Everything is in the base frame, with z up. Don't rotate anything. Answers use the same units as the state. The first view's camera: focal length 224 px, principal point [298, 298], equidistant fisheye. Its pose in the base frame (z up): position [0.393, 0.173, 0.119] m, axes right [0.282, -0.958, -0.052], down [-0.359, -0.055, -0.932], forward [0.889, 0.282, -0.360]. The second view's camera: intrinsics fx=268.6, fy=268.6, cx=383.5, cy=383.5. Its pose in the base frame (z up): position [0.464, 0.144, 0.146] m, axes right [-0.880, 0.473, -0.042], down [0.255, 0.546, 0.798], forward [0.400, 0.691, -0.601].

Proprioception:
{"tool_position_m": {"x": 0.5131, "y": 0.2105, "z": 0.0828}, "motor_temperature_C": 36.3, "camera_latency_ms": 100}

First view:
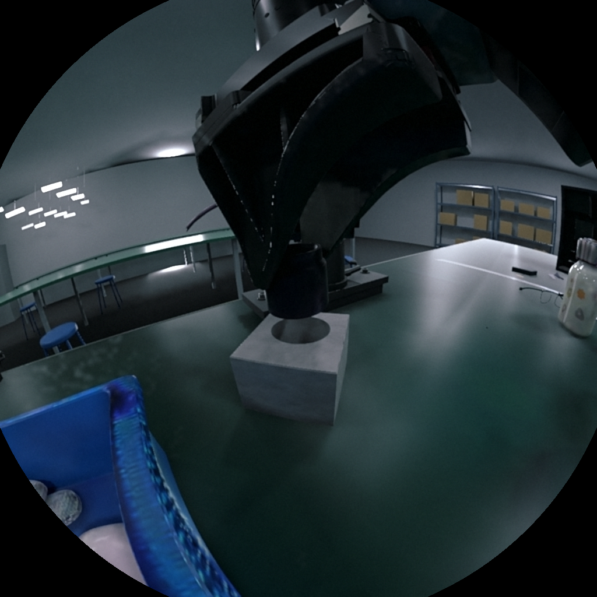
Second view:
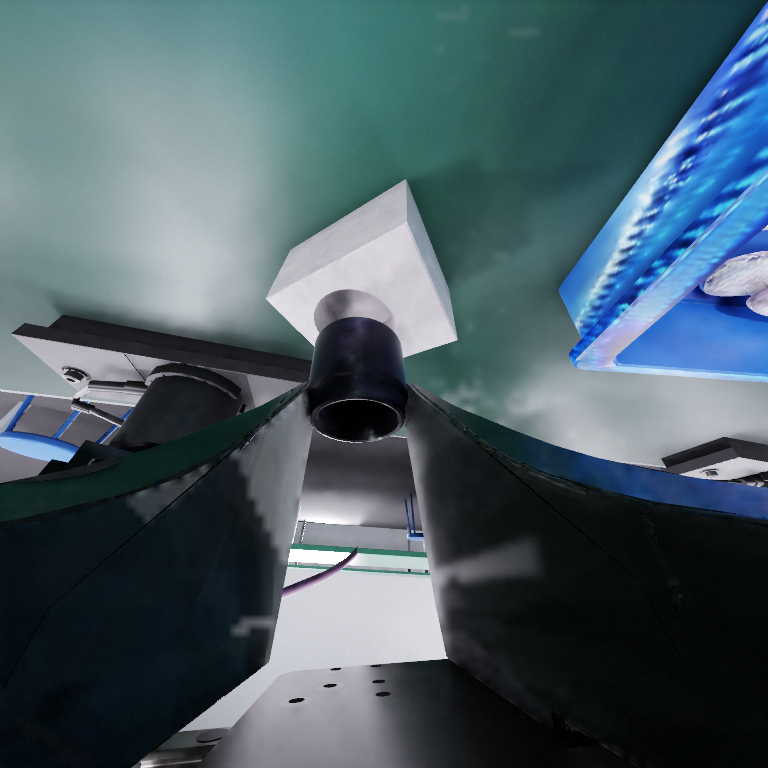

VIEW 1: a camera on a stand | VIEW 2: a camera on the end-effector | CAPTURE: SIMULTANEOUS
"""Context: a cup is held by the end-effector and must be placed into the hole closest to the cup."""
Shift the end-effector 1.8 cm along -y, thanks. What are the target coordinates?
{"x": 0.5131, "y": 0.1925, "z": 0.0828}
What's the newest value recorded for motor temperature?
36.3 C
